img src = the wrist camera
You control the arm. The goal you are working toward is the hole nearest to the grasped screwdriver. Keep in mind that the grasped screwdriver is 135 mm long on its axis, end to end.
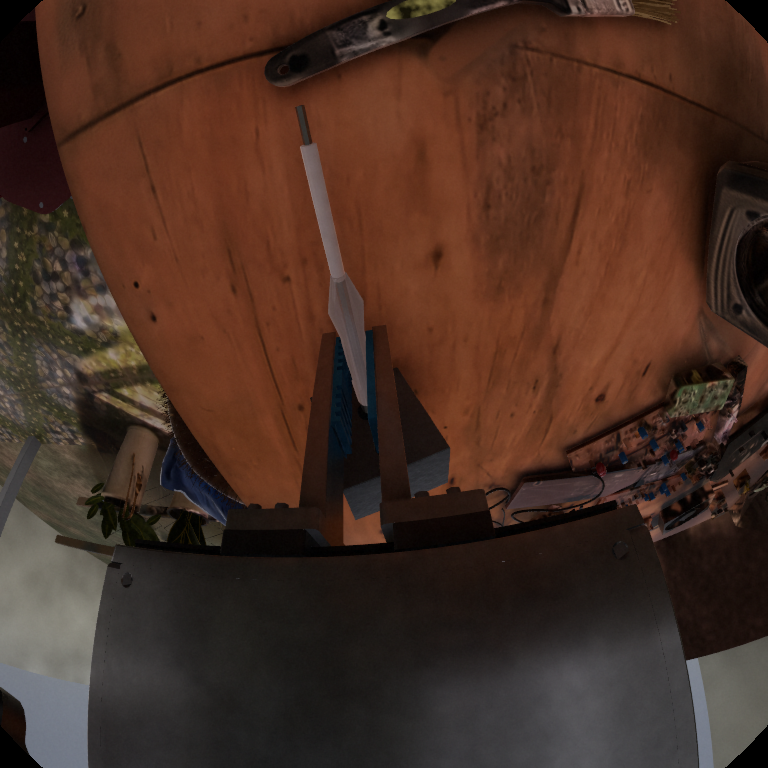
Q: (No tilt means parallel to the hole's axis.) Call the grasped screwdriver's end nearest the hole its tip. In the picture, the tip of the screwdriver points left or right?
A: right
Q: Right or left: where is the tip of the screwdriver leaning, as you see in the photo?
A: right
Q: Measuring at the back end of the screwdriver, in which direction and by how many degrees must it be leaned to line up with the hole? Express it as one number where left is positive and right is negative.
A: -2°
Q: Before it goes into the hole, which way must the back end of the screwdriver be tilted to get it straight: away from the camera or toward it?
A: The back end must be tilted 6° away from the camera.
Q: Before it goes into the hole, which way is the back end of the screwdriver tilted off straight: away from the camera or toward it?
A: The back end is tilted 6° toward the camera.
